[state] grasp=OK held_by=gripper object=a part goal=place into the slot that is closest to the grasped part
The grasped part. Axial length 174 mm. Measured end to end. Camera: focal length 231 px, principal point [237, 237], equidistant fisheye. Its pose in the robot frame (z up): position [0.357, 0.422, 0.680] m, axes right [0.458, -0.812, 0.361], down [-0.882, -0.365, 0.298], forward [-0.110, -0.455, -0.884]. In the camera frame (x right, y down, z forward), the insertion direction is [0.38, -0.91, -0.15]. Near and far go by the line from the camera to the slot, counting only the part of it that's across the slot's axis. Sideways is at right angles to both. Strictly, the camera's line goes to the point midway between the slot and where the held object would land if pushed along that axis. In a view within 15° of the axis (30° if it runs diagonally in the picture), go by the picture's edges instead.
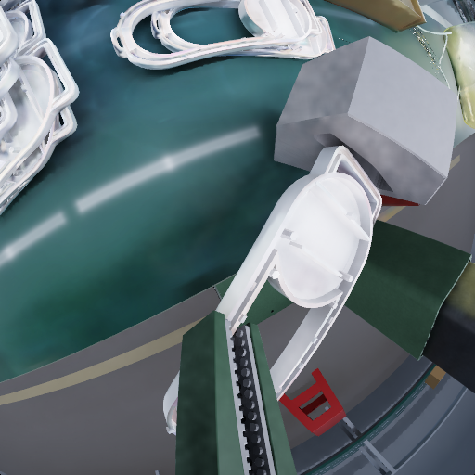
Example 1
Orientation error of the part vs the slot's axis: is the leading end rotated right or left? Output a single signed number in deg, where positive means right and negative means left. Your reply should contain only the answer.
3
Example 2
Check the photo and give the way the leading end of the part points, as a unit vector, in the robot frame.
[0.99, -0.10, -0.11]
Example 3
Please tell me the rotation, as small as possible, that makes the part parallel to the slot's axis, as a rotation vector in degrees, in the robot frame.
[1, -6, 11]
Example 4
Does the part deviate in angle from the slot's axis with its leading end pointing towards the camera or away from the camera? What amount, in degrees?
away, 12°
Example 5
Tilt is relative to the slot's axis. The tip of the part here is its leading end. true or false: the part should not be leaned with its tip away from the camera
true
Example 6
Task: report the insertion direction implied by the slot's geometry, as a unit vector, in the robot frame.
[1.00, 0.09, 0.00]
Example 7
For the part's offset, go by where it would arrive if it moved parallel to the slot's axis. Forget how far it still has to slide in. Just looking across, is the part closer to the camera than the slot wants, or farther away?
closer
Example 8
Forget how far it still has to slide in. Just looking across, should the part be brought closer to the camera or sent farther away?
farther away
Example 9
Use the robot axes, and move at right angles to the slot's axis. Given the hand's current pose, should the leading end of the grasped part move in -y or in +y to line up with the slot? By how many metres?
-y, 0.005 m
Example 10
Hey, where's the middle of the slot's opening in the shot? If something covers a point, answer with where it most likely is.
[360, 165]
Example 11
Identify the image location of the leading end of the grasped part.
[357, 173]
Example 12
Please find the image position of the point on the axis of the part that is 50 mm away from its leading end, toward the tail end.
[316, 260]
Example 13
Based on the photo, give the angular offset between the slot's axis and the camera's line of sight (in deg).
71°
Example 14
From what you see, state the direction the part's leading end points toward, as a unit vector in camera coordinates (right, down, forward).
[0.49, -0.87, 0.03]
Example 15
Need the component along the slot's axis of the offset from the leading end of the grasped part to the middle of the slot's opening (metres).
0.006 m
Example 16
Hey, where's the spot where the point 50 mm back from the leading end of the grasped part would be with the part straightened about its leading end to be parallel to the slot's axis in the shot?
[321, 262]
